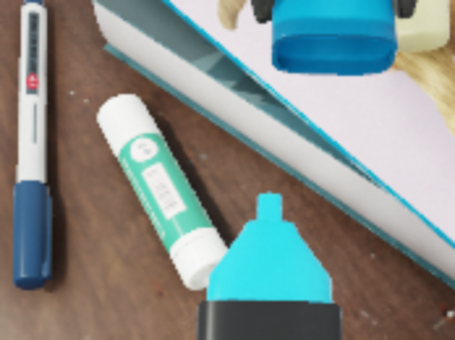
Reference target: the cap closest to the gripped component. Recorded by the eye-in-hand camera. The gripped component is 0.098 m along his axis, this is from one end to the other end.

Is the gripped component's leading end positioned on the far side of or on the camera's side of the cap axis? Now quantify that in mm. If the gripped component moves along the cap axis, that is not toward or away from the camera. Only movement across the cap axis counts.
far side, 2.7 mm
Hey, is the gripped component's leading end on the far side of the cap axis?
yes
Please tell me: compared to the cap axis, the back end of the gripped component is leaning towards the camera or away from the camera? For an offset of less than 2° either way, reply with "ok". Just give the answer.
ok
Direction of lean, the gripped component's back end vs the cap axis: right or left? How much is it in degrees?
left, 1°
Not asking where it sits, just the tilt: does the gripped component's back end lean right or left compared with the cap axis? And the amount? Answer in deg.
left, 1°
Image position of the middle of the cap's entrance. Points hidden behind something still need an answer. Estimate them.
(333, 55)
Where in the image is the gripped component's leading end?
(269, 192)
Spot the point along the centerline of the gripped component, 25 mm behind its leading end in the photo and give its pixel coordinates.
(269, 310)
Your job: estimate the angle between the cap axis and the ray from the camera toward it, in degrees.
51°
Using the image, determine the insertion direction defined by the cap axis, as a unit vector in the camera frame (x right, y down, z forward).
[-0.01, -0.91, 0.41]
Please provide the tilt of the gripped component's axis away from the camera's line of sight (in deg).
62°
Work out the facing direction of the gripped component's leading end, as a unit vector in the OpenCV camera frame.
[0.01, -0.92, 0.40]
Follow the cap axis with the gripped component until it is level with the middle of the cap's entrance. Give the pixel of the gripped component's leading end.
(268, 66)
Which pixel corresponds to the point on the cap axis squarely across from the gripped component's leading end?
(340, 183)
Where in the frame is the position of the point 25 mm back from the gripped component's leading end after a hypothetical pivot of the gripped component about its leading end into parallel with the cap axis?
(270, 309)
